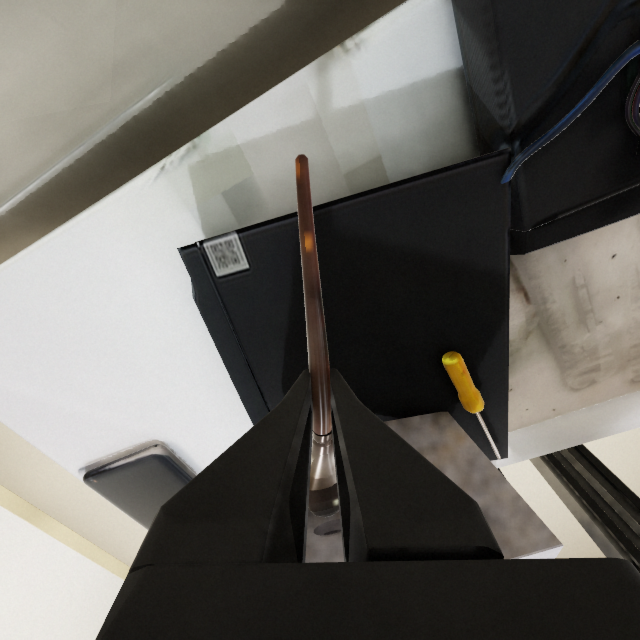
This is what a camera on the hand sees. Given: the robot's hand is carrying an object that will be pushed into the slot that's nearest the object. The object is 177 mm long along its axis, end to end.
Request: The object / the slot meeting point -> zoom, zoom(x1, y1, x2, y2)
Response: zoom(260, 400, 400, 540)
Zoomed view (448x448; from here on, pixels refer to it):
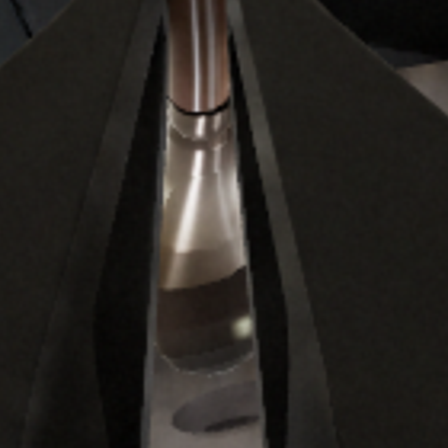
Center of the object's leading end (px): (220, 370)
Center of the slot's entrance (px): (232, 406)
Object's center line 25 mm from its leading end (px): (214, 283)
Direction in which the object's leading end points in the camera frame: [0.05, 0.90, 0.43]
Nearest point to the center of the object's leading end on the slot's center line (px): (232, 391)
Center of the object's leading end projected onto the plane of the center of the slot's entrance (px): (221, 384)
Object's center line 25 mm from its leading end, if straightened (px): (219, 281)

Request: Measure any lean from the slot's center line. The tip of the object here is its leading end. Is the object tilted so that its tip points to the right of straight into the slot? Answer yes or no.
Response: yes

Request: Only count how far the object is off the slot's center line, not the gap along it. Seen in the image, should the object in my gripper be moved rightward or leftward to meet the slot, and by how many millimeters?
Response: Rightward, 2.0 mm

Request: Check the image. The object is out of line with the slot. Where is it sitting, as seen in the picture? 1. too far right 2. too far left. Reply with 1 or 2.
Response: 2

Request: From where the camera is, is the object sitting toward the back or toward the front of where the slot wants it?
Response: back

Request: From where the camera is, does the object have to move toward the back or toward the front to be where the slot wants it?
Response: front
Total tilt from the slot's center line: 2°
